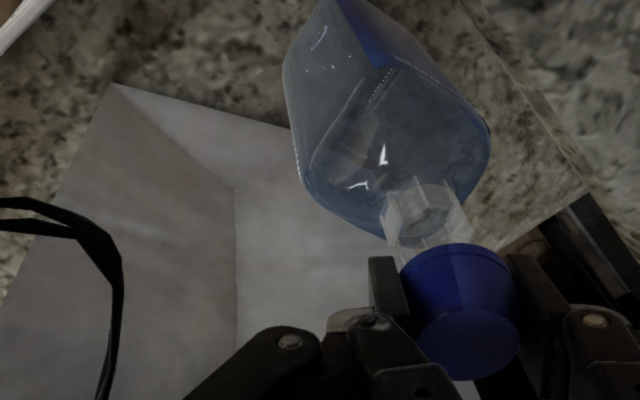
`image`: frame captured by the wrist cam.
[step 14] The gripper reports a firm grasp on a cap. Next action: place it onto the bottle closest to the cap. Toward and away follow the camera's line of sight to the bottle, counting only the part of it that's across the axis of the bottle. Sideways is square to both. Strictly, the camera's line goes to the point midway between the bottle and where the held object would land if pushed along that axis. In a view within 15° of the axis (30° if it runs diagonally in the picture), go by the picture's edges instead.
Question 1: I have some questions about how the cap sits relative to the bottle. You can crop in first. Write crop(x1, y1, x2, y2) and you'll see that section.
crop(340, 180, 560, 400)
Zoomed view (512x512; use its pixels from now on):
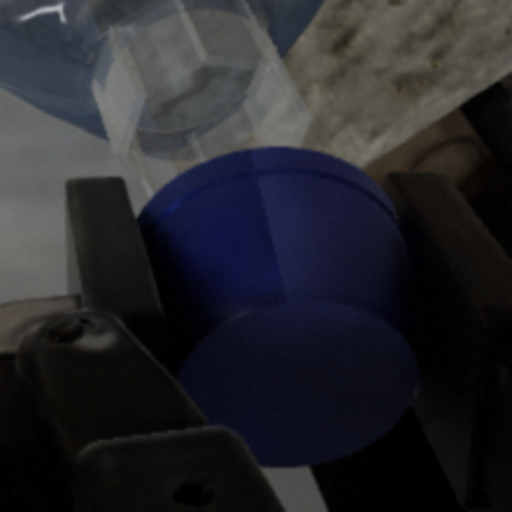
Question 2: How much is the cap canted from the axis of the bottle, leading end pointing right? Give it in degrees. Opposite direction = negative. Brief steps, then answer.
Leading end at (260, 247)
20 mm back along its center line: (292, 377)
If it were straight, that would be at (314, 372)
The difference has a component of 22.7 px left
At about 9.64 px/mm, that's 22.7 / 9.64 = 2.4 mm
Its tail end leans asin(2.4 / 20) = 7° that way, so its leading end points right
Final answer: 7
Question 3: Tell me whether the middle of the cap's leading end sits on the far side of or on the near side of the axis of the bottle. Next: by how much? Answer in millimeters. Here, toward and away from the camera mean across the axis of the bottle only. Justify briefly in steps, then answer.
Leading end at (260, 247), bottle at (214, 137)
Gap along the axis ≈ 23.3 mm
Pushed straight on, it lands at (209, 132)
Its miss has a component of 6.8 px to the near side
Scale that way ≈ 5.98 px/mm
Offset = 6.8 / 5.98 = 1.1 mm
Final answer: 1.1 mm to the near side
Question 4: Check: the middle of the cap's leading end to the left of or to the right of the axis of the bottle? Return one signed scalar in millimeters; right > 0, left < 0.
-0.3
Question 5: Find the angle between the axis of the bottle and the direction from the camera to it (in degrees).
39
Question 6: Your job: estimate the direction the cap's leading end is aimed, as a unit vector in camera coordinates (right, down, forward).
[0.01, -0.56, 0.83]
